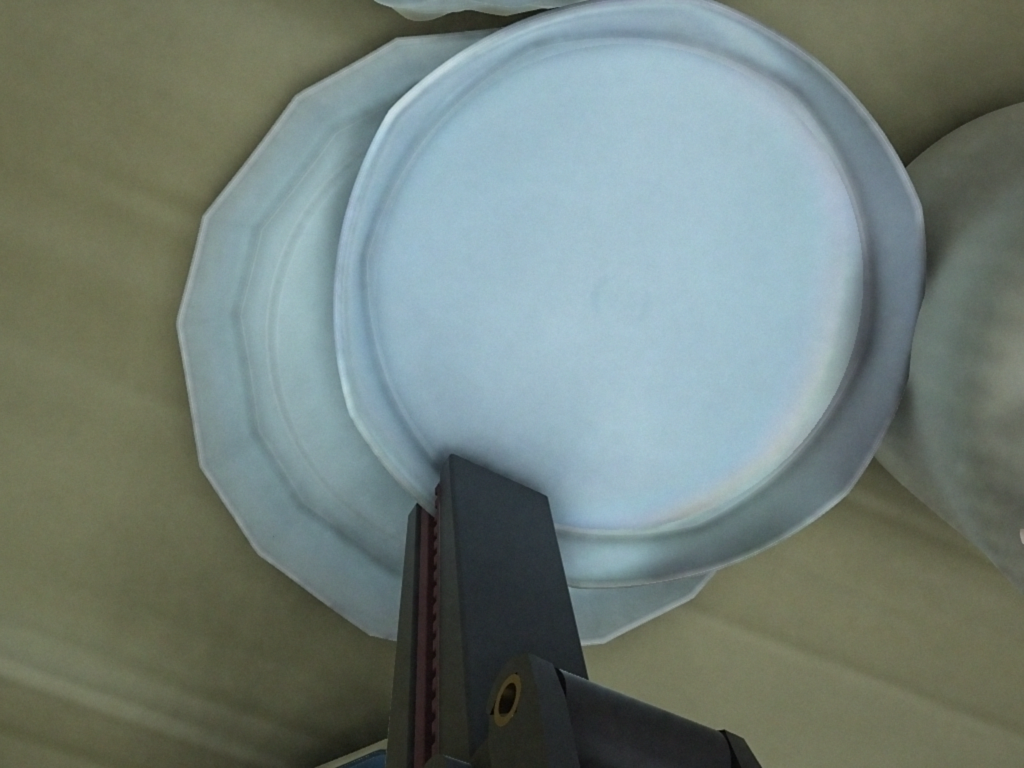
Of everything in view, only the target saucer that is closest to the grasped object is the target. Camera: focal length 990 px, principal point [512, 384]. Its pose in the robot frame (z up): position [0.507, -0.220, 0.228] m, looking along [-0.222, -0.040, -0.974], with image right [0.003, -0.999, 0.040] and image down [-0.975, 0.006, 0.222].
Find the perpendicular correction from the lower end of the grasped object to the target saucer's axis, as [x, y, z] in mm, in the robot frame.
[-15.3, 21.9, 0.0]
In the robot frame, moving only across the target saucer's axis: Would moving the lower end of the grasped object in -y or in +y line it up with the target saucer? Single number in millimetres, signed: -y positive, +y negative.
-21.9
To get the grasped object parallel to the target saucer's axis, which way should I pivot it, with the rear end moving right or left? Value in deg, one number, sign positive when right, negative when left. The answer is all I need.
0
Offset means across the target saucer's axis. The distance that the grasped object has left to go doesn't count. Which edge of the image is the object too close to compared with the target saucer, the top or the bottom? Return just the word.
top
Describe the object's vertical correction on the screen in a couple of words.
Move it down
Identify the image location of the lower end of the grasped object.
[619, 299]
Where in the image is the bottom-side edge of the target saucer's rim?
[507, 656]
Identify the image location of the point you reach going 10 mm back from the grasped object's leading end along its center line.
[626, 307]
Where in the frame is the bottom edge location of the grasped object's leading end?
[613, 537]
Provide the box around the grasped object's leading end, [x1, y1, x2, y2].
[365, 34, 869, 534]
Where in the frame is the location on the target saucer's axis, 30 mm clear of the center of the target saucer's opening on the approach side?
[513, 396]
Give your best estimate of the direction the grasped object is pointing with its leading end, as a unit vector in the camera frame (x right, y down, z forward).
[-0.03, -0.24, 0.97]
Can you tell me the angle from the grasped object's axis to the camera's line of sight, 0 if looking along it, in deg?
12
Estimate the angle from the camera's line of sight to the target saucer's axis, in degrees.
12
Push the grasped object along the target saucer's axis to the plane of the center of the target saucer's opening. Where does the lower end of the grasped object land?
[611, 291]
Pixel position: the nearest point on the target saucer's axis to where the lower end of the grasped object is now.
[509, 374]
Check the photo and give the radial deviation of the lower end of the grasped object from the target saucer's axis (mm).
26.7
